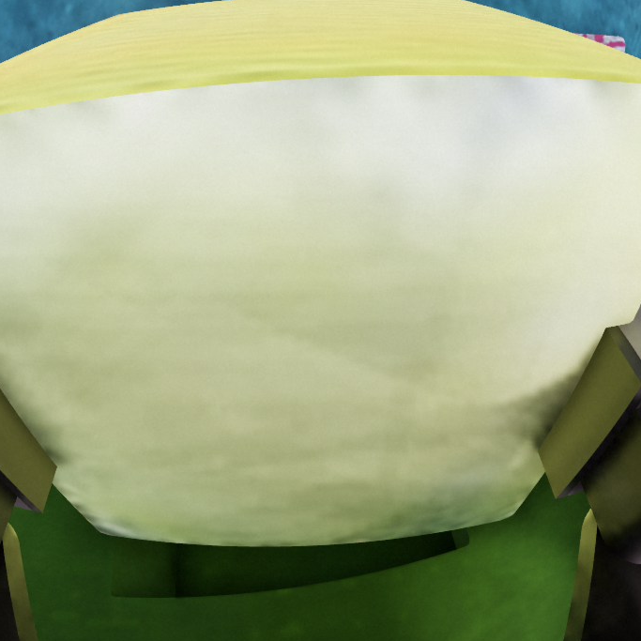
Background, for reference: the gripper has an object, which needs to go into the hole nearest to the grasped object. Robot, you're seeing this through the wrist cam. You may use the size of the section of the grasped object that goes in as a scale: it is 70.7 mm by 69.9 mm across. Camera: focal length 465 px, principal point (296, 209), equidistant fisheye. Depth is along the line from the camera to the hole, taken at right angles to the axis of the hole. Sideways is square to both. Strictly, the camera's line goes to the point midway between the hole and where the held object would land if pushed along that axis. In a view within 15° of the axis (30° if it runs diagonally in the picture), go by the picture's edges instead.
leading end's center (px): (302, 387)
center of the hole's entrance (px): (265, 437)
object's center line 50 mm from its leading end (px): (285, 161)
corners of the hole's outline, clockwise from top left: (141, 354), (383, 293), (475, 542), (110, 596)
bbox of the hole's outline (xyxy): [110, 293, 475, 596]
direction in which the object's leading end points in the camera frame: [0.06, 0.86, 0.50]
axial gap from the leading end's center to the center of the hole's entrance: 11.2 mm
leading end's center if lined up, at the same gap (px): (249, 410)
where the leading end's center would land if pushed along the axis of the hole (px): (314, 414)
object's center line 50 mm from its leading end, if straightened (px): (215, 176)

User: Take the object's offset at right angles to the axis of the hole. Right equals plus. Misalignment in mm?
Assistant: 12.0 mm

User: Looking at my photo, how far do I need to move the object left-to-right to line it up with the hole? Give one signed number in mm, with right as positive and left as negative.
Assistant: -12.0 mm

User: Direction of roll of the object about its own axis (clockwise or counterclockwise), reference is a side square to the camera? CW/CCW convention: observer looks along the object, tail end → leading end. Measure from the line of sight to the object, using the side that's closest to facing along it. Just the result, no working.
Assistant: clockwise

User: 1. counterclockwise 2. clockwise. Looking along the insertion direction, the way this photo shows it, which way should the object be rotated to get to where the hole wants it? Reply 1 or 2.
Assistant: 1

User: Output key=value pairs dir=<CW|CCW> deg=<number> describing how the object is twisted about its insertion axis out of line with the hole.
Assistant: dir=CW deg=5

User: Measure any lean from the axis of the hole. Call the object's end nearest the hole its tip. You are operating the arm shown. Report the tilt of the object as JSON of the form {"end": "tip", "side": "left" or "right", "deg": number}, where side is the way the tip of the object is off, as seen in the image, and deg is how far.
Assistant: {"end": "tip", "side": "left", "deg": 11}

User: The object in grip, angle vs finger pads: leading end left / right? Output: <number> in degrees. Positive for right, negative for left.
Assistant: +1
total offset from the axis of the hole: 12.0 mm
